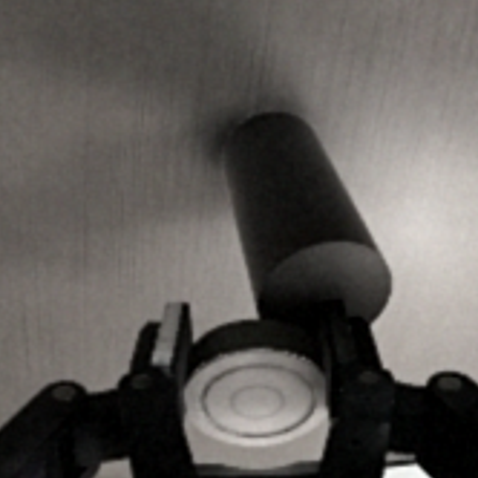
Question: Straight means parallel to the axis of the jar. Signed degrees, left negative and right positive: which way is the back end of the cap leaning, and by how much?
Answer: -7°
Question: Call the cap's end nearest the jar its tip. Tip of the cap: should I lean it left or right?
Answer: Left.
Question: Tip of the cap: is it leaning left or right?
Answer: Right.
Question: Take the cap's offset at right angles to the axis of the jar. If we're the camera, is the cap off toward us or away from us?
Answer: away from us
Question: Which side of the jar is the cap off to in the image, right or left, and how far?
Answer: Left, 24.9 mm
